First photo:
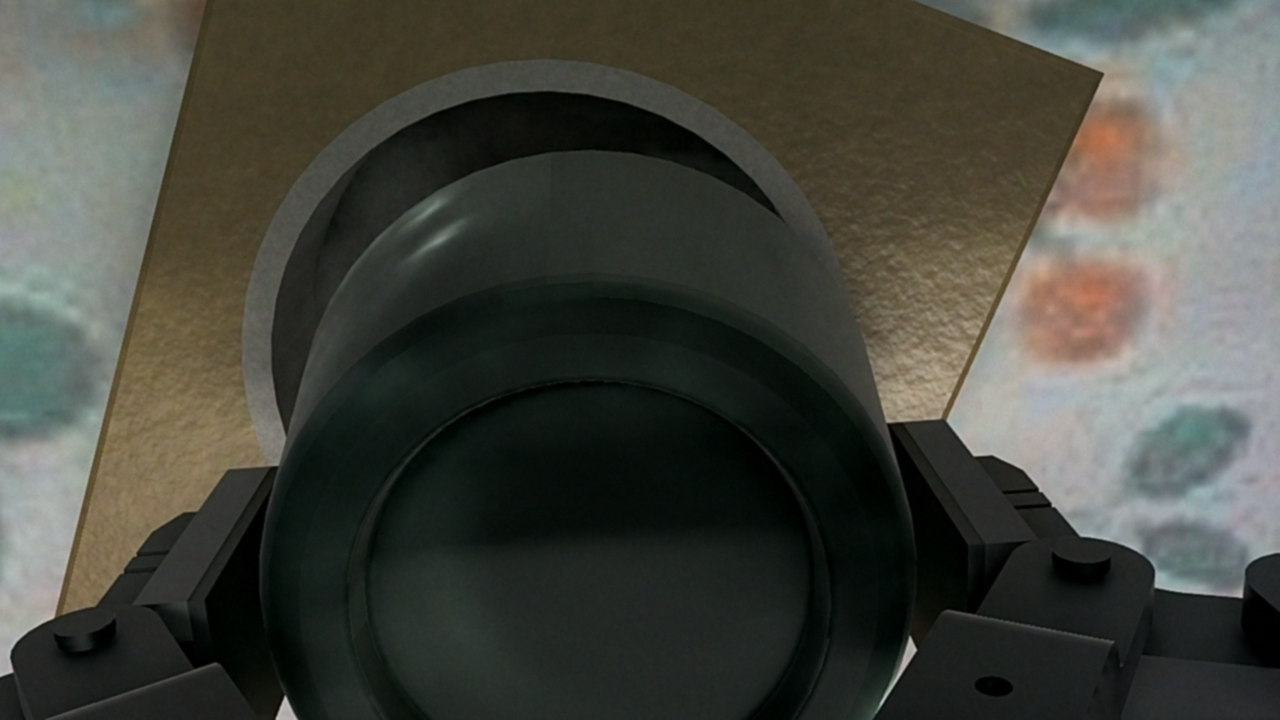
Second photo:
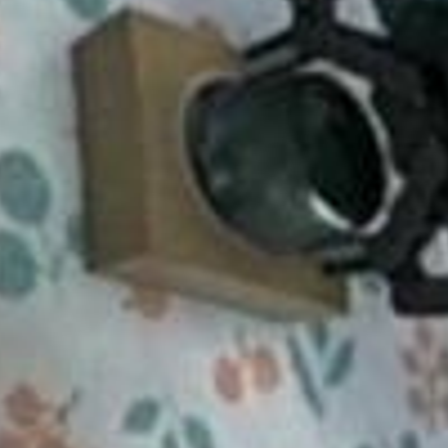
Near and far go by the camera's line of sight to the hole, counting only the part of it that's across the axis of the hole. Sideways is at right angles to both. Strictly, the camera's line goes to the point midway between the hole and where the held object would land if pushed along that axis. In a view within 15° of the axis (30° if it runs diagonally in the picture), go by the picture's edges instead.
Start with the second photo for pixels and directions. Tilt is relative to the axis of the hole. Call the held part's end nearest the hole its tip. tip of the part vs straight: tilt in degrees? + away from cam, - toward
-2°

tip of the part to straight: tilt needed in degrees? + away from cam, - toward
+2°

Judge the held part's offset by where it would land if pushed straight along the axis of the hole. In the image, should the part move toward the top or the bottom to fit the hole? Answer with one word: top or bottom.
top

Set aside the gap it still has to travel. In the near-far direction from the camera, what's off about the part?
It's too near the camera.

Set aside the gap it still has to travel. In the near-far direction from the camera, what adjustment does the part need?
Move it farther from the camera.
